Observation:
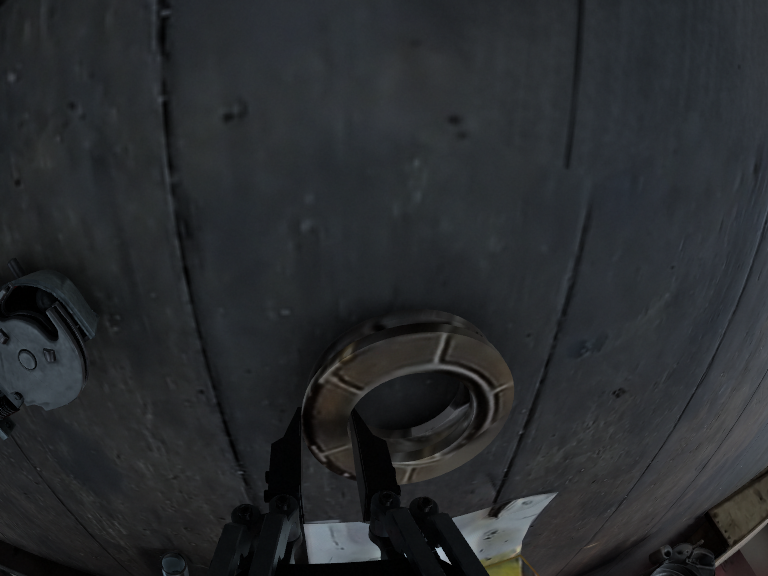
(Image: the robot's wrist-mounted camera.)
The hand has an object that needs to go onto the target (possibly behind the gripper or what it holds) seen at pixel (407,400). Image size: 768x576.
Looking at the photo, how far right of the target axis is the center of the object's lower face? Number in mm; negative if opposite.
-0.7
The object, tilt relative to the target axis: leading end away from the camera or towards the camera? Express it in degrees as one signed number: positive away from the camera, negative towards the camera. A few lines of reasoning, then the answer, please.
If it were straight, the object would be seen about 48° from end-on
It's seen about 47° from end-on
Its rear end leans 48 - 47 = 1° towards the camera, so its leading end points away from the camera
Answer: 1
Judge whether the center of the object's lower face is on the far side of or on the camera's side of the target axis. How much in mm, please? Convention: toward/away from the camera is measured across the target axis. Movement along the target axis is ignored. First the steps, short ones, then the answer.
Leading end at (409, 412), target at (407, 400)
Gap along the axis ≈ 13.9 mm
Pushed straight on, it lands at (403, 393)
Its miss has a component of 7.7 px towards the camera
Scale that way ≈ 1.34 px/mm
Offset = 7.7 / 1.34 = 5.7 mm
Answer: 5.7 mm to the camera's side
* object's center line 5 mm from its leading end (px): (411, 419)
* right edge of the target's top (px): (500, 370)
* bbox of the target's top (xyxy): [306, 316, 499, 461]
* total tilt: 1°
